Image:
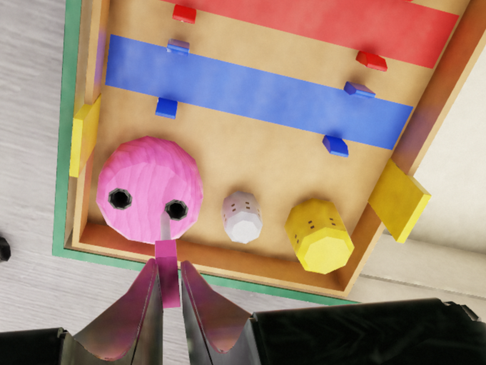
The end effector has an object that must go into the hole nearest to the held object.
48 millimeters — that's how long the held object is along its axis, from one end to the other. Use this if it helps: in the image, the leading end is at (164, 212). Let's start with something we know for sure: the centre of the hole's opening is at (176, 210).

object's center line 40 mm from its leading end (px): (167, 269)
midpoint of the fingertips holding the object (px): (166, 257)
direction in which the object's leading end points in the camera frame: [-0.07, -0.56, 0.82]
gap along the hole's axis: 1.7 mm
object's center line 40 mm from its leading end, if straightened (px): (158, 268)
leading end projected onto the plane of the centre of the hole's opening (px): (164, 210)

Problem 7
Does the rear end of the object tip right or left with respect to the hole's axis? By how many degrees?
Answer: right, 5°

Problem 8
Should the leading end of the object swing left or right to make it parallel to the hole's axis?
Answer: right
